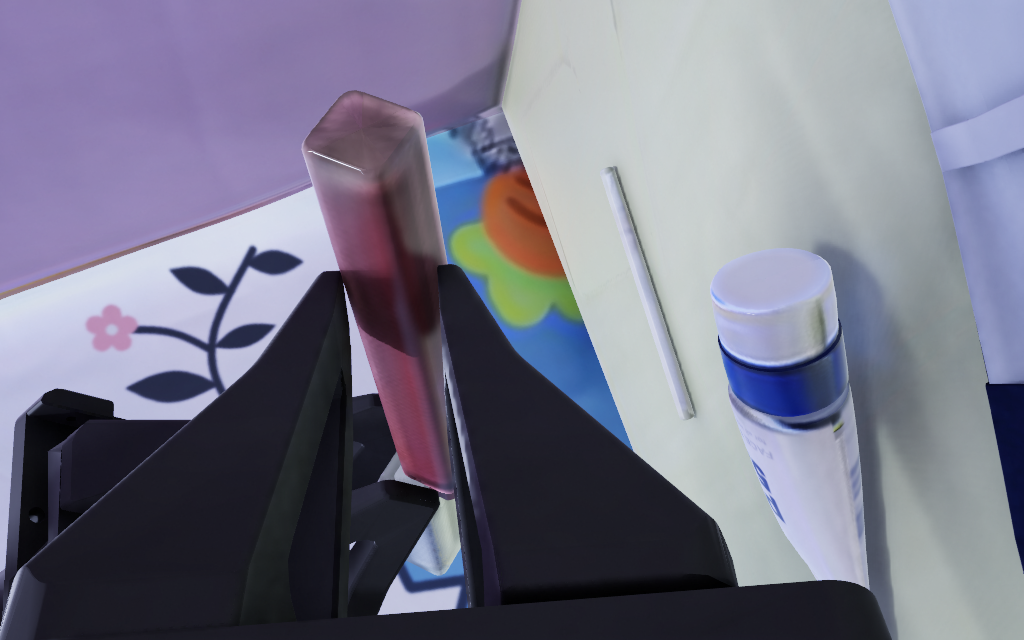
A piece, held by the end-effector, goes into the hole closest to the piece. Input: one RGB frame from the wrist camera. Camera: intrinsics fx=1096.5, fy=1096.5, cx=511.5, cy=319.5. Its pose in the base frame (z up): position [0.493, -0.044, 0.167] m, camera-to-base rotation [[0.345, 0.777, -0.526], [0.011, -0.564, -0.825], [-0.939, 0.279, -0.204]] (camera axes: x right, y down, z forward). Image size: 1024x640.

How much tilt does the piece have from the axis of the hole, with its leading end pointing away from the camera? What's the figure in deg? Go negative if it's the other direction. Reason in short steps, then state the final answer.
If it were straight, the piece would be seen about 25° from end-on
It's seen about 25° from end-on
Its rear end leans 25 - 25 = 0°
So: 0
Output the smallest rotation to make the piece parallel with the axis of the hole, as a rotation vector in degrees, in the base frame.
[0, 0, 1]
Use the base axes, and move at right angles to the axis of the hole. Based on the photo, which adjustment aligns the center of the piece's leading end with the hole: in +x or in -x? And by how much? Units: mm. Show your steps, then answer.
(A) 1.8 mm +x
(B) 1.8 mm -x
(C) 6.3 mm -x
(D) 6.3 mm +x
Move right ≈ -6.1 mm, along [0.08, 0.06, -0.99]
Move away from the camera ≈ 5.8 mm, along [-1.00, 0.01, -0.08]
x: -6.1 × 0.08 + 5.8 × -1.0 = -6.3 mm
So: C
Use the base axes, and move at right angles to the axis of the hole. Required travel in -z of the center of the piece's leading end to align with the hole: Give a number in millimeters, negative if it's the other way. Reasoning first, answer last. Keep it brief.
Move right ≈ -6.1 mm, along [0.08, 0.06, -0.99]
Move away from the camera ≈ 5.8 mm, along [-1.00, 0.01, -0.08]
z: -6.1 × -0.99 + 5.8 × -0.08 = 5.6 mm
So: -5.6
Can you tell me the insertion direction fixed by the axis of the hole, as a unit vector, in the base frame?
[0.00, -1.00, -0.06]
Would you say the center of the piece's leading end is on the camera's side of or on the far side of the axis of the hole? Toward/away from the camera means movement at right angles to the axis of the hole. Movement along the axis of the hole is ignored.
camera's side
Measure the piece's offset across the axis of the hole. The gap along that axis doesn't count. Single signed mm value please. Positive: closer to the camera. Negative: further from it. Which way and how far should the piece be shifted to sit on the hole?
-5.8
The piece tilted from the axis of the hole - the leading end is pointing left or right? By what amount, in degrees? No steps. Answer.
0°
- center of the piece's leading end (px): [446, 484]
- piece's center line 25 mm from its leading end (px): [433, 428]
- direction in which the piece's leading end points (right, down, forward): [0.05, 0.53, 0.84]
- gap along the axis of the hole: 3.2 mm
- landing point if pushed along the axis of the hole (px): [448, 490]
